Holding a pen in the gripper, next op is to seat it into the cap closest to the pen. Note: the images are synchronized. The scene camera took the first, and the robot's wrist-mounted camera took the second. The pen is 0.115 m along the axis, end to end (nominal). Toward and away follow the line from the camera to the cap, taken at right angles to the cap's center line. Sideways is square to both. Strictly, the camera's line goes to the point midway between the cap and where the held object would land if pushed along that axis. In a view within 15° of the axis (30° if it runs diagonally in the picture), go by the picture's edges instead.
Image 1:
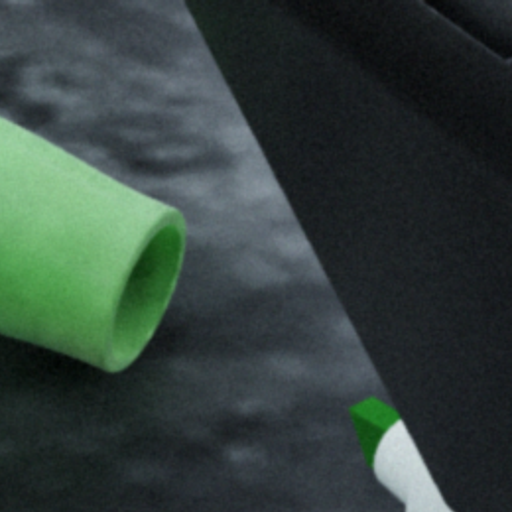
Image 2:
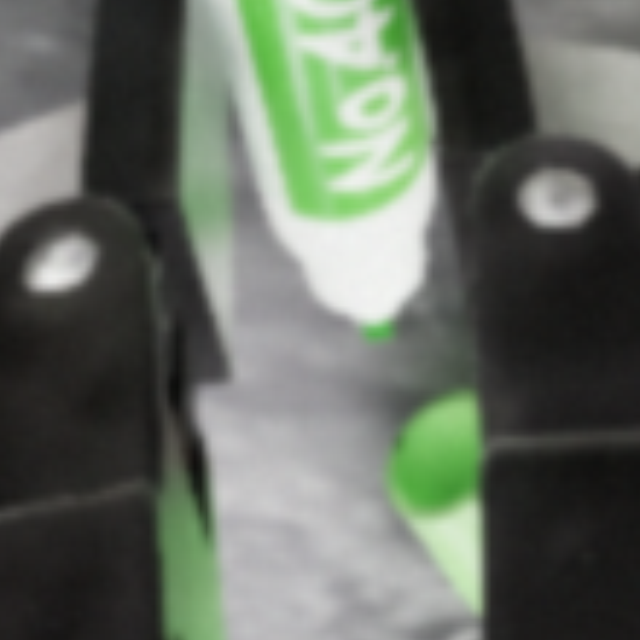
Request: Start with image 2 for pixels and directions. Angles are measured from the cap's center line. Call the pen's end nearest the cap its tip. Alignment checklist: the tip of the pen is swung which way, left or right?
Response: left
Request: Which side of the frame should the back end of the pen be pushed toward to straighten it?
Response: Left
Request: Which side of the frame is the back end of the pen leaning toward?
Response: Right
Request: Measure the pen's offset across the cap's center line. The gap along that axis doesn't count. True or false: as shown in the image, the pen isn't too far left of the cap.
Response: True
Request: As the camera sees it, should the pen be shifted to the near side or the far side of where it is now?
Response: the far side
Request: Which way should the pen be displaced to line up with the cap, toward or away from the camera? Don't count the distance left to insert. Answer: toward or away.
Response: away
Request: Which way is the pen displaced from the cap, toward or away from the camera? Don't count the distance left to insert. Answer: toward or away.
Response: toward
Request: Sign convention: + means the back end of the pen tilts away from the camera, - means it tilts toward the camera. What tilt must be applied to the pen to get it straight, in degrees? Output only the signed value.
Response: +24
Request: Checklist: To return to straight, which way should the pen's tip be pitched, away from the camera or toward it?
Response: The tip should be pitched 24° toward the camera.
